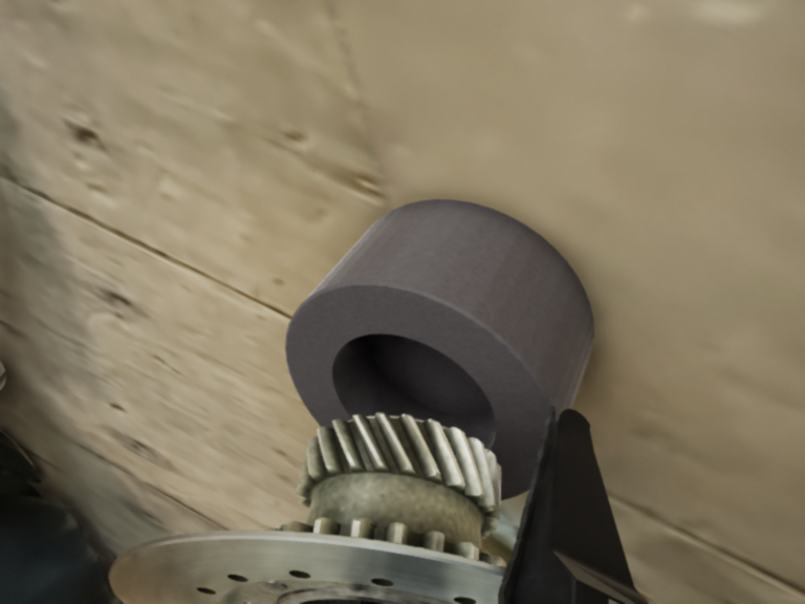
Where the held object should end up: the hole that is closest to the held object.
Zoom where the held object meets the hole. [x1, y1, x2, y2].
[200, 204, 600, 604]
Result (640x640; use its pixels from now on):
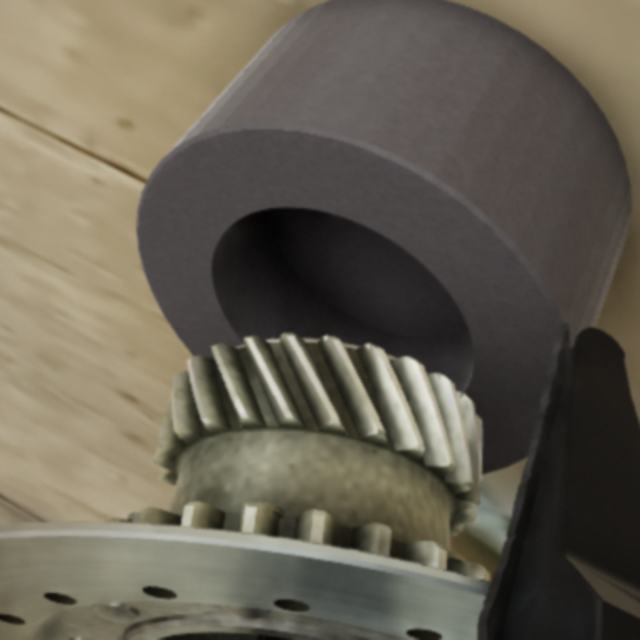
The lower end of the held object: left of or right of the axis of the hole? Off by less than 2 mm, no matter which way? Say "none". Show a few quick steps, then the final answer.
Leading end at (327, 404), hole at (337, 320)
Gap along the axis ≈ 19.0 mm
Pushed straight in, it lands at (374, 319)
Its miss has a component of 32.3 px right
Scale that way ≈ 6.0 px/mm
Offset = 32.3 / 6.0 = 5.4 mm
=> right
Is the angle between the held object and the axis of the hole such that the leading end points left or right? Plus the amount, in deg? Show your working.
Leading end at (327, 404)
30 mm back along its center line: (297, 606)
If it were straight, that would be at (233, 572)
The difference has a component of 73.9 px right
At about 7.53 px/mm, that's 73.9 / 7.53 = 9.8 mm
Its tail end leans asin(9.8 / 30) = 19° that way, so its leading end points left
=> 19 degrees left
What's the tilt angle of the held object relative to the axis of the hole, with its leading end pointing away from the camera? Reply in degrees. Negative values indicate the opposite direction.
-5
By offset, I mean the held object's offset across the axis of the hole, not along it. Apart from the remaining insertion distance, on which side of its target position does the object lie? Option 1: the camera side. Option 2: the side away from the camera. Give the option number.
1
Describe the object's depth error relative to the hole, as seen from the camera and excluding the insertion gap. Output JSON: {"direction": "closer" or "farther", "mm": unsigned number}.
{"direction": "closer", "mm": 5.5}
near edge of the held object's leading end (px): (374, 335)
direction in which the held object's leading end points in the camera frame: [0.14, -0.76, 0.63]
